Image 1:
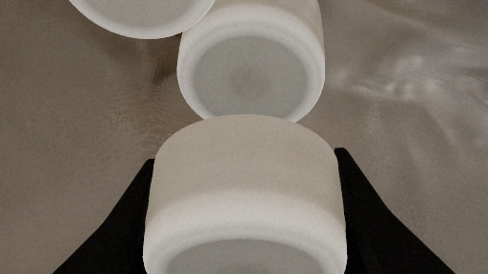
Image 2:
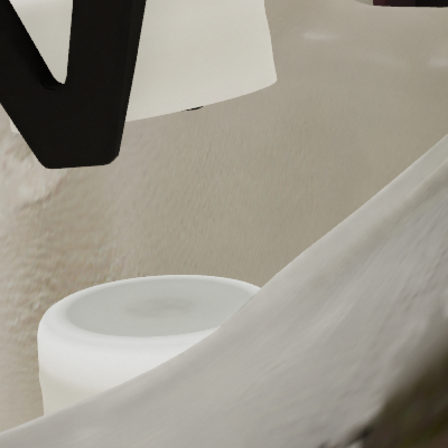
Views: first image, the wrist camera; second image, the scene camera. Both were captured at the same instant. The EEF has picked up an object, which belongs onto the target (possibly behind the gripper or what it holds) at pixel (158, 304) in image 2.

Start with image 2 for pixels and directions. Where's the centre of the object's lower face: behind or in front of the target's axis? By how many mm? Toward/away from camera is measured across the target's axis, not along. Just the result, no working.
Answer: Behind, 0.2 mm
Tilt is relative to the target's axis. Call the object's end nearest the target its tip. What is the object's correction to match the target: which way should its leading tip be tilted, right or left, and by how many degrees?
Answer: Left, 6 degrees
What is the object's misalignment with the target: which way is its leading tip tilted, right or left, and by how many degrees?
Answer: Right, 6 degrees
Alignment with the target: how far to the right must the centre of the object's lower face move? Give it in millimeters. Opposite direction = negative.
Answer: 0.0
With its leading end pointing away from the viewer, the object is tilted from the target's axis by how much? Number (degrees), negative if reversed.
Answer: -2
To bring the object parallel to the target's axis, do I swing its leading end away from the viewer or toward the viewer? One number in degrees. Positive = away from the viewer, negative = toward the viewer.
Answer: 2
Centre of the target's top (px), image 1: [251, 85]
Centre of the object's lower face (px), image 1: [246, 175]
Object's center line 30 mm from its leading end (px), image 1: [244, 270]
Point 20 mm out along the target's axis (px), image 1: [249, 123]
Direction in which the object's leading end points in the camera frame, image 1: [0.01, -0.77, 0.64]
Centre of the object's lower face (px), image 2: [143, 103]
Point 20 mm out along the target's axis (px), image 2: [151, 212]
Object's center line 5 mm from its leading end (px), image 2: [138, 78]
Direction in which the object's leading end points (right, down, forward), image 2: [0.19, 0.95, 0.25]
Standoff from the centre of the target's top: 42.3 mm
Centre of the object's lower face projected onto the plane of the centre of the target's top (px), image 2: [158, 304]
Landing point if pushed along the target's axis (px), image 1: [250, 85]
